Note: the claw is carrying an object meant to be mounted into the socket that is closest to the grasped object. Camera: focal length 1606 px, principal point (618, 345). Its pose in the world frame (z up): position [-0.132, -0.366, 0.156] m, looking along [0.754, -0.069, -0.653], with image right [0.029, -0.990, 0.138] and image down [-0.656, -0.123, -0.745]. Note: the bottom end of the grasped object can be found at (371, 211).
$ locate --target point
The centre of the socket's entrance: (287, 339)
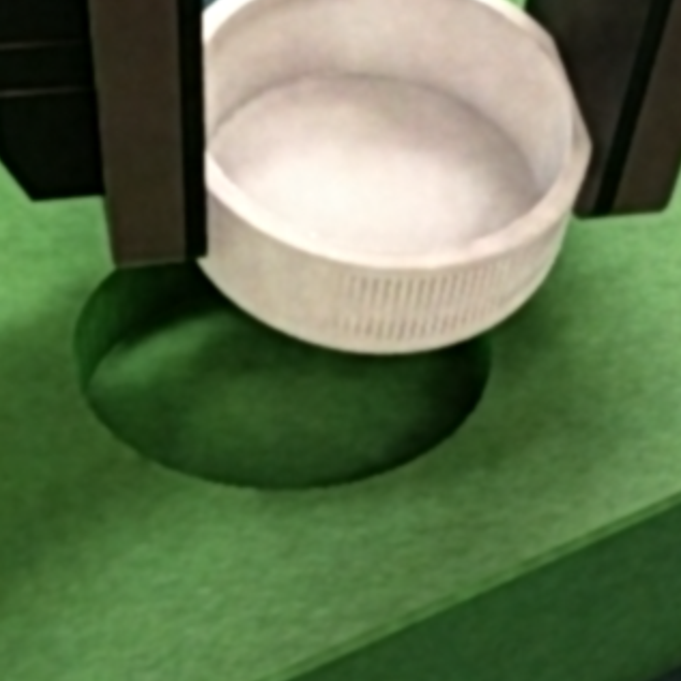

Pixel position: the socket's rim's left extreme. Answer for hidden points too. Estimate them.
(73, 334)
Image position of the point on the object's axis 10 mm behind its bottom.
(382, 129)
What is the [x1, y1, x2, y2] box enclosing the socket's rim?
[72, 215, 492, 489]
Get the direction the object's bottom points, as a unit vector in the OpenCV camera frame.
[-0.21, 0.57, 0.79]
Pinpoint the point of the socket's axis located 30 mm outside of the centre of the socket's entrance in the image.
(289, 13)
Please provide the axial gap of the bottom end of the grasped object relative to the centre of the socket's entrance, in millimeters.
6.2
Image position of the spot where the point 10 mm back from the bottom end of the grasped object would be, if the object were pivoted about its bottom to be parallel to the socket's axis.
(375, 110)
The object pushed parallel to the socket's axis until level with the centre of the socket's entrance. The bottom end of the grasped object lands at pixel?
(368, 269)
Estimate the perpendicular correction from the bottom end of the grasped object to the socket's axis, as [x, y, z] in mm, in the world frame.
[-10.2, 5.0, 0.0]
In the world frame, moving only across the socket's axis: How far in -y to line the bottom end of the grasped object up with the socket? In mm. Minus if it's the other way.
-5.0
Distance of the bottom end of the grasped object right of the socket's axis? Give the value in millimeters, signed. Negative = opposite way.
6.5
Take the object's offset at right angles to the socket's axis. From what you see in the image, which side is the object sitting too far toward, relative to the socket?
The right
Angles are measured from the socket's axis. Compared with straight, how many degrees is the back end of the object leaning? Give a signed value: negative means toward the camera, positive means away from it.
-13.2°
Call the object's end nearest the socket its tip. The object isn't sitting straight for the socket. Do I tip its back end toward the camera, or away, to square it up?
Away
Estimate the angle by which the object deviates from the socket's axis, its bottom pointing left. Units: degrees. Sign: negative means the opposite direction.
3.0
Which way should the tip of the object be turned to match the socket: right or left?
Right
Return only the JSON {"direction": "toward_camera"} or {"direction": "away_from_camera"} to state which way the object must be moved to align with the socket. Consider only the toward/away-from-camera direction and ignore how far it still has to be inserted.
{"direction": "toward_camera"}
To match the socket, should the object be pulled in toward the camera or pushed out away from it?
Pulled in
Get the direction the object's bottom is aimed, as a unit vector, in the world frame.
[0.22, 0.08, -0.97]
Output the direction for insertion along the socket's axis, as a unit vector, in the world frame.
[0.00, 0.00, -1.00]
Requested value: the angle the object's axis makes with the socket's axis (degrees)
13.5
